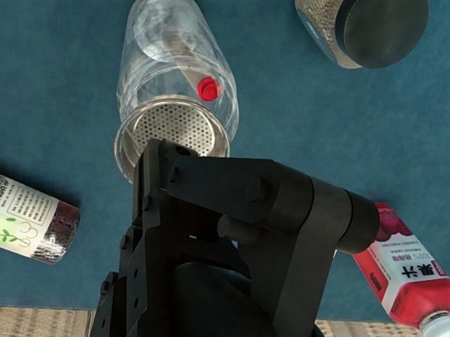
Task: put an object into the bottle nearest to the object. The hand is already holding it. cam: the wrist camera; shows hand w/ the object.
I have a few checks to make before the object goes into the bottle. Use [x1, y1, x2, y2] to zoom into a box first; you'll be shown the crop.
[60, 10, 270, 220]
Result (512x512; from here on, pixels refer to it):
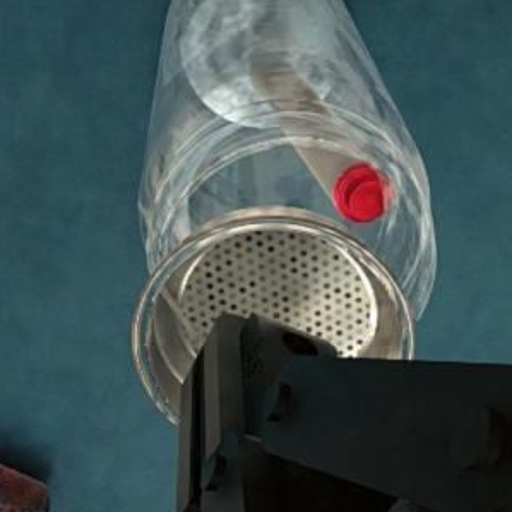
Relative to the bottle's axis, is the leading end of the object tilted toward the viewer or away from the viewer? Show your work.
If it were straight, the object would be seen about 29° from end-on
It's seen about 27° from end-on
Its tail end leans 29 - 27 = 2° toward the viewer, so its leading end points away from the viewer
Answer: away
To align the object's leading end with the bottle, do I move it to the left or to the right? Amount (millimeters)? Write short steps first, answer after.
Leading end at (276, 314), bottle at (296, 272)
Gap along the axis ≈ 15.8 mm
Pushed straight in, it lands at (272, 277)
Its miss has a component of 25.2 px to the left
Scale that way ≈ 4.85 px/mm
Offset = 25.2 / 4.85 = 5.2 mm
Answer: right, 5.2 mm
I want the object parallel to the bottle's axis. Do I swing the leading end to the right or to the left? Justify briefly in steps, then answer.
Leading end at (276, 314)
10 mm back along its center line: (276, 339)
If it were straight, that would be at (279, 340)
The difference has a component of 3.3 px to the left
At about 5.44 px/mm, that's 3.3 / 5.44 = 0.6 mm
Its tail end leans asin(0.6 / 10) = 3° that way, so its leading end points to the right
Answer: left
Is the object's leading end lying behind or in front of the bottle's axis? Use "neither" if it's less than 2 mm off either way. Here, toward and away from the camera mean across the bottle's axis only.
neither
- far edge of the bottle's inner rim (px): (310, 379)
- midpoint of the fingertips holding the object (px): (258, 385)
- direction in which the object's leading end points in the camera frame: [-0.10, -0.52, 0.85]
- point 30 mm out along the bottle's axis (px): (309, 346)
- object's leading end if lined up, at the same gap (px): (302, 308)
